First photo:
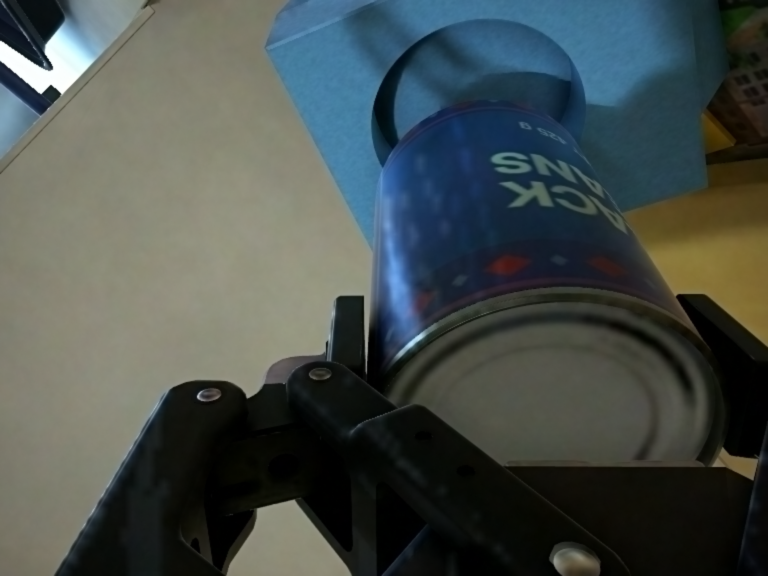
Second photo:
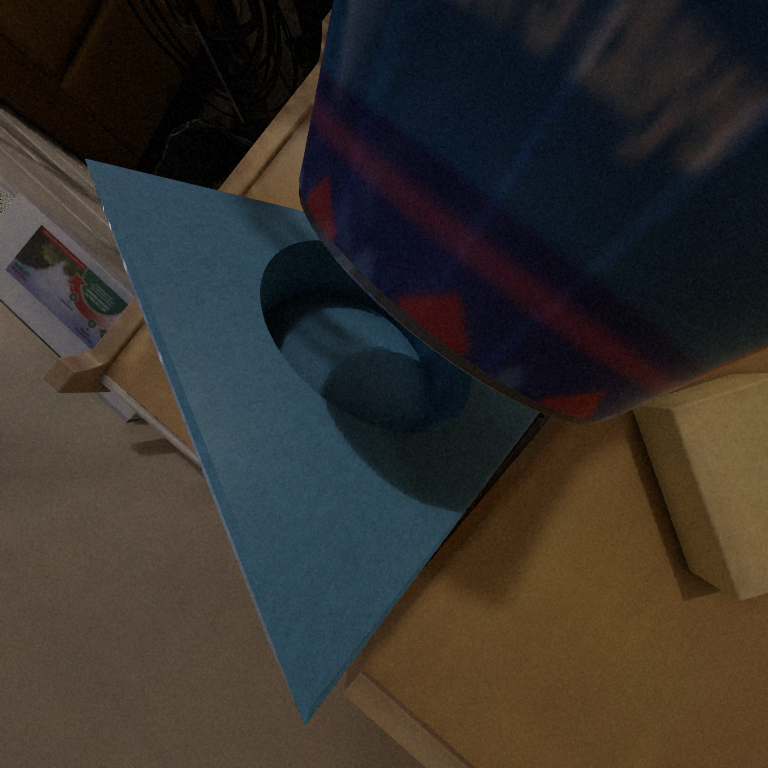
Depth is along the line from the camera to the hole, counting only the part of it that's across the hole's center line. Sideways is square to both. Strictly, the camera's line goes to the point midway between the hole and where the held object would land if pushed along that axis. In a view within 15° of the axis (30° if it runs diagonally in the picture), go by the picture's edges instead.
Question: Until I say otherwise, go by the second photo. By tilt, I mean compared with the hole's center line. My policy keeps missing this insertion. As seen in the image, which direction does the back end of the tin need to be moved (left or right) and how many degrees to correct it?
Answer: Right, 6 degrees

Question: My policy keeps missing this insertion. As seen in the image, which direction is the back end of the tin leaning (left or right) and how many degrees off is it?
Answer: Left, 6 degrees

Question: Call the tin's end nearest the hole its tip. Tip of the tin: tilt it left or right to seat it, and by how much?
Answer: Left by 6°

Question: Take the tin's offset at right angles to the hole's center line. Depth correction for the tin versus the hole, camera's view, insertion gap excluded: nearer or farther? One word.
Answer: farther

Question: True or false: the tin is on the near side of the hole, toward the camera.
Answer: True

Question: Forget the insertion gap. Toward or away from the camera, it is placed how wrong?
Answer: Too much toward the camera

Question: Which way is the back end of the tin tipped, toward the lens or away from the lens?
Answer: Away from the lens

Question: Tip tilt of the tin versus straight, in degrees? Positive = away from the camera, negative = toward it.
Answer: -6°

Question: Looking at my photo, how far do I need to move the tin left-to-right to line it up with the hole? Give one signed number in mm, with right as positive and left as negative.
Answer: -9.1 mm

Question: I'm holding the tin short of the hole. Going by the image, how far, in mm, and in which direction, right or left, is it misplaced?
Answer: 9.1 mm, right
